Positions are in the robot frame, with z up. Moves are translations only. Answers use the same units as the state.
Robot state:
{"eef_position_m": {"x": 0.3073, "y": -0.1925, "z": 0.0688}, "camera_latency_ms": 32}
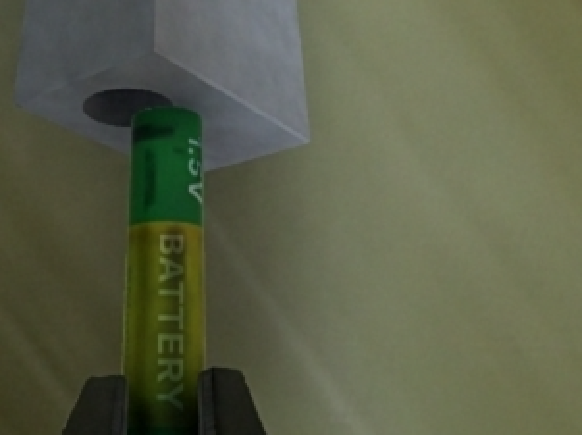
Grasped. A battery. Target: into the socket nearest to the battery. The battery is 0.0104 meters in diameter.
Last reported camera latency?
32 ms
